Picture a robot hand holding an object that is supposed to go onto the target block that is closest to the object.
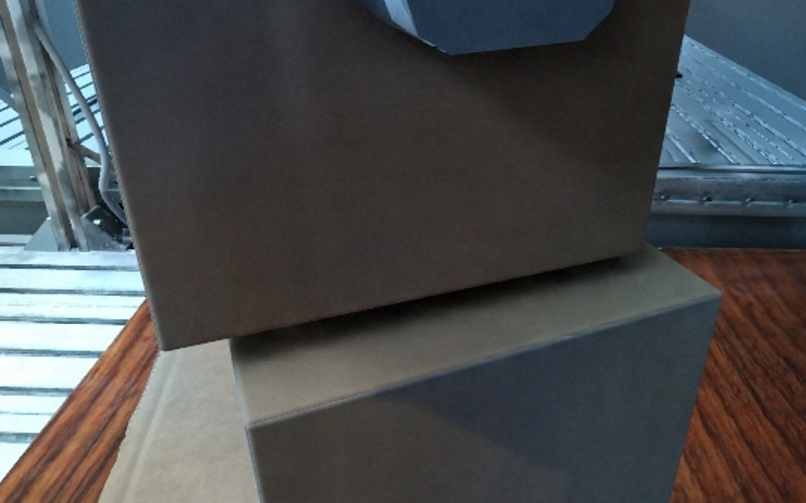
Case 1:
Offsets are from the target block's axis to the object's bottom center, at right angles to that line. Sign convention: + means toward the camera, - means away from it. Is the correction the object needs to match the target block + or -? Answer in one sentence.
The correction is +.
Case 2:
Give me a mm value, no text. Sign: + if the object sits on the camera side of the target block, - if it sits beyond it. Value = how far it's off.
-7
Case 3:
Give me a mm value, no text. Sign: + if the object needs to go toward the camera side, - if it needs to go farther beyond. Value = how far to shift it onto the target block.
7
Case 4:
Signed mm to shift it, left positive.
-9 mm
